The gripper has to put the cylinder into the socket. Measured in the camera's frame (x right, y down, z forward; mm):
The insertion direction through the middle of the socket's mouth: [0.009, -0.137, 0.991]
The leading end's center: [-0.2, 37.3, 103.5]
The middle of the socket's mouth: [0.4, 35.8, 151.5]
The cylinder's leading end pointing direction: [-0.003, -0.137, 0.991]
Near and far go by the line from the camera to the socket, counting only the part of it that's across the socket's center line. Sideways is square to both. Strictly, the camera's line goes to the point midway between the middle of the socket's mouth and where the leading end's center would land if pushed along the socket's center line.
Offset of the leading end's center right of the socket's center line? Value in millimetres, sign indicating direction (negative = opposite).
-0.3
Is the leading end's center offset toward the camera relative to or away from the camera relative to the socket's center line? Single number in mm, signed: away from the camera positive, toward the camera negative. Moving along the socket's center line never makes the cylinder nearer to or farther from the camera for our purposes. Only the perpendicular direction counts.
-5.1
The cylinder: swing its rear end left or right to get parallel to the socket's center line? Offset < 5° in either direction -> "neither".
neither
